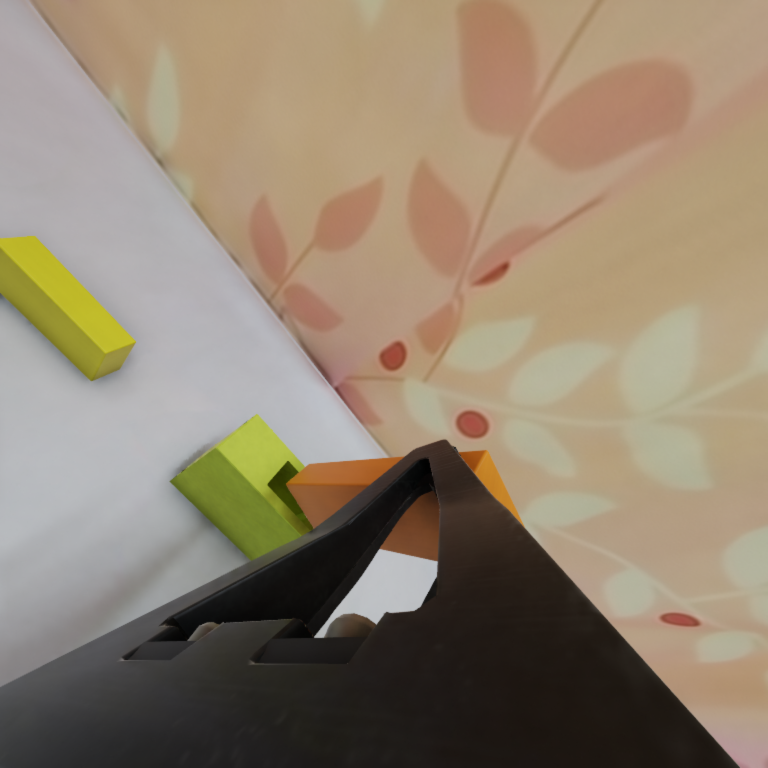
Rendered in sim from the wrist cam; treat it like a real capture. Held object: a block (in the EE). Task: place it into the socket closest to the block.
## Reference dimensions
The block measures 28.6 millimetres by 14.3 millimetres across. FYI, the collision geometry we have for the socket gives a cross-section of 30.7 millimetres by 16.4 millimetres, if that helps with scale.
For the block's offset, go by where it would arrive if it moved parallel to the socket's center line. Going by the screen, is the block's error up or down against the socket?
The error is down on the screen.

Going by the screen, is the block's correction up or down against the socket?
The correction is up on the screen.

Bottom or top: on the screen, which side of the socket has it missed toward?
bottom

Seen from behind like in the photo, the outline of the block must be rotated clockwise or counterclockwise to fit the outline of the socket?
counterclockwise

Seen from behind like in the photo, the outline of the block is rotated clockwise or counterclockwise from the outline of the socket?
clockwise

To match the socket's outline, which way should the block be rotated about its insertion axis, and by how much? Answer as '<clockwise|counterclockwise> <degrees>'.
counterclockwise 7

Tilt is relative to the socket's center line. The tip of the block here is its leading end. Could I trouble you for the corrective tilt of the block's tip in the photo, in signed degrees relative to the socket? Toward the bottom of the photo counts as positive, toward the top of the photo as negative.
+12°

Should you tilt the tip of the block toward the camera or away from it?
toward

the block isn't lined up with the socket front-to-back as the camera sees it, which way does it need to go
back, away from the camera
